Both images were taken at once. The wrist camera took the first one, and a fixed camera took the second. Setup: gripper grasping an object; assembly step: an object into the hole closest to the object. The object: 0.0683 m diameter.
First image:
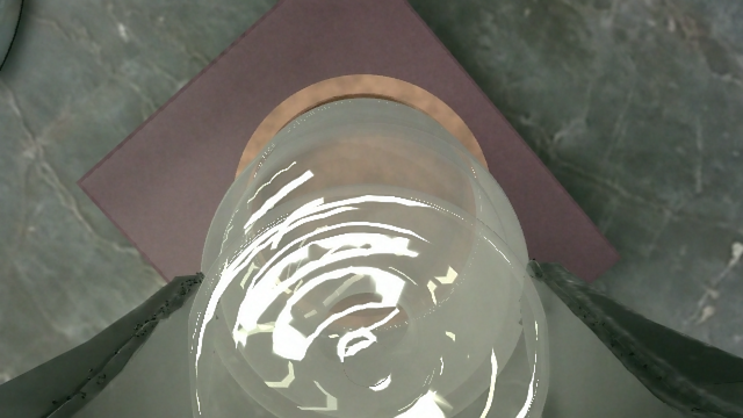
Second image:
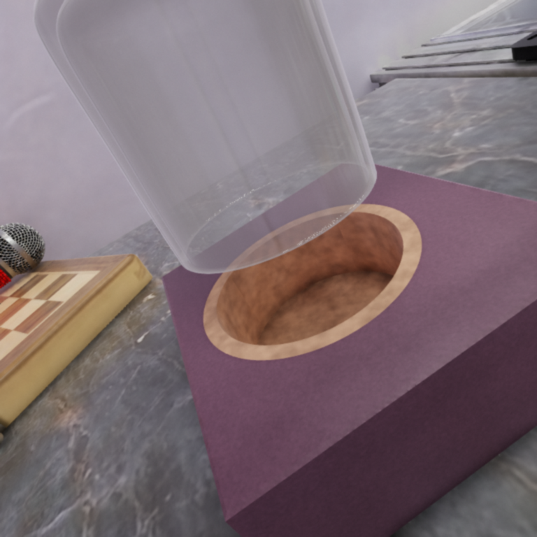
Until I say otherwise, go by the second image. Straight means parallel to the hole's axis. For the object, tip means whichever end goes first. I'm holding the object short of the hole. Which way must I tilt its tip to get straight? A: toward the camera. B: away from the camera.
B
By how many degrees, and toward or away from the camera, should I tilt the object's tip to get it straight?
3 degrees, away from the camera.
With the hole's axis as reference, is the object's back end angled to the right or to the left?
Right
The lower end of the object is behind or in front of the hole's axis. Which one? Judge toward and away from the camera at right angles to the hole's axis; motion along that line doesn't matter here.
Behind
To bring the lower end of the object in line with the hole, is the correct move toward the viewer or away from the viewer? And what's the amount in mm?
1 mm toward
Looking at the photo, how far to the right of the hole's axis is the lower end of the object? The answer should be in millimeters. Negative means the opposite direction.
0
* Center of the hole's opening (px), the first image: (363, 206)
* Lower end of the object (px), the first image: (364, 219)
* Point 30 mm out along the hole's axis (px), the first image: (363, 219)
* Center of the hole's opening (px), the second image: (302, 269)
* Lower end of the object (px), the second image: (273, 211)
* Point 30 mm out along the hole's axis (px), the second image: (265, 197)
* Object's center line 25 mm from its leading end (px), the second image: (239, 138)
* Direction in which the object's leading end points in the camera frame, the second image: [0.41, 0.80, 0.43]
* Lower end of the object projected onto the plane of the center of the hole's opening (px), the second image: (303, 267)
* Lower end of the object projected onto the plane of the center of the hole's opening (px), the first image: (363, 208)
